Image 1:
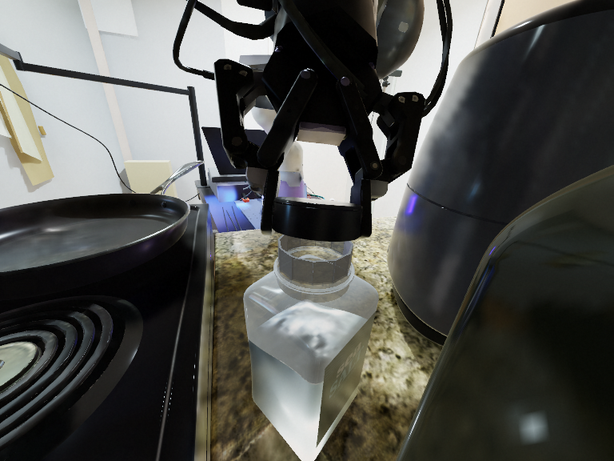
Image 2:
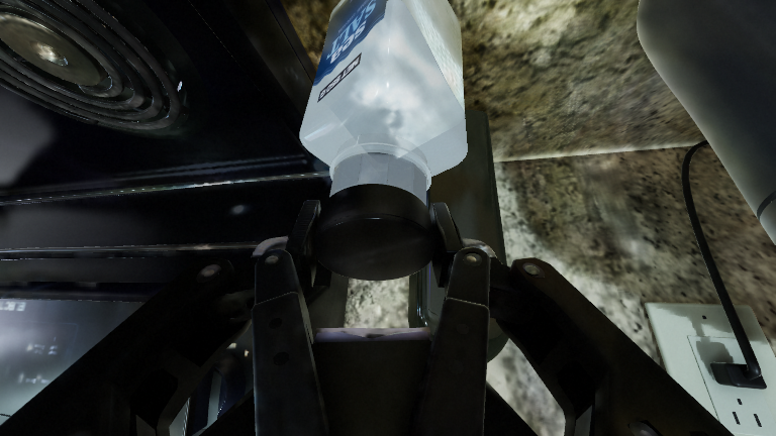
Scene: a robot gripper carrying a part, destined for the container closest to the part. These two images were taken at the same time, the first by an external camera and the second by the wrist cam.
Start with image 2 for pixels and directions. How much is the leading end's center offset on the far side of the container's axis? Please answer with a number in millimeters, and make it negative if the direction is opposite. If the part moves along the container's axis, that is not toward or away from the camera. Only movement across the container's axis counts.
0.1
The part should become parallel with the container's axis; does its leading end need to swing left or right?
Right
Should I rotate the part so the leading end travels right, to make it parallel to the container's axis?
Yes
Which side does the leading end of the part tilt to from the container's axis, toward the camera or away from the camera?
Away
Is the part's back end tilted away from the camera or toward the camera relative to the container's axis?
Toward
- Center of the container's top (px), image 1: (315, 241)
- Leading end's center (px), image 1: (315, 231)
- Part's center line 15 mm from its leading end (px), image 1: (317, 207)
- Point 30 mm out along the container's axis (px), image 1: (318, 197)
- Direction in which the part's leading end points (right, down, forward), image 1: [-0.09, 0.98, 0.18]
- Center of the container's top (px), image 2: (377, 209)
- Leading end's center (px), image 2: (375, 222)
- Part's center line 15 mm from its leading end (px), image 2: (375, 248)
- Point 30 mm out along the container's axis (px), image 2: (372, 266)
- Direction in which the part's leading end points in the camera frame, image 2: [-0.01, -0.79, 0.62]
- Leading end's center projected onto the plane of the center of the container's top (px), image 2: (377, 209)
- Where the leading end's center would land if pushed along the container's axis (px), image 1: (314, 241)
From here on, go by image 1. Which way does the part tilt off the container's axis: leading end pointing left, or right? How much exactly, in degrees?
Left, 2 degrees
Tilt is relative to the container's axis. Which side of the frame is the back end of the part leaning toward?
Right
